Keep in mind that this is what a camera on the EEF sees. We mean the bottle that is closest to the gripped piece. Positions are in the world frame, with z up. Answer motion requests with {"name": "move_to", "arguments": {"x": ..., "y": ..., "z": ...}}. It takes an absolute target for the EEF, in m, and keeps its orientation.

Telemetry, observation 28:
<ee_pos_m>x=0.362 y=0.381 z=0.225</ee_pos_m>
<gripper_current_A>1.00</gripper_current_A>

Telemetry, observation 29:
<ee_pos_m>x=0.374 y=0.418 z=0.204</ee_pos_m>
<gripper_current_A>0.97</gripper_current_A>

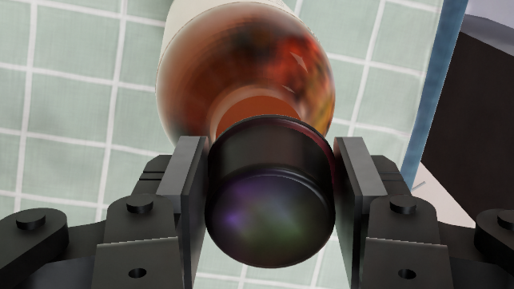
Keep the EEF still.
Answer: {"name": "move_to", "arguments": {"x": 0.374, "y": 0.418, "z": 0.204}}
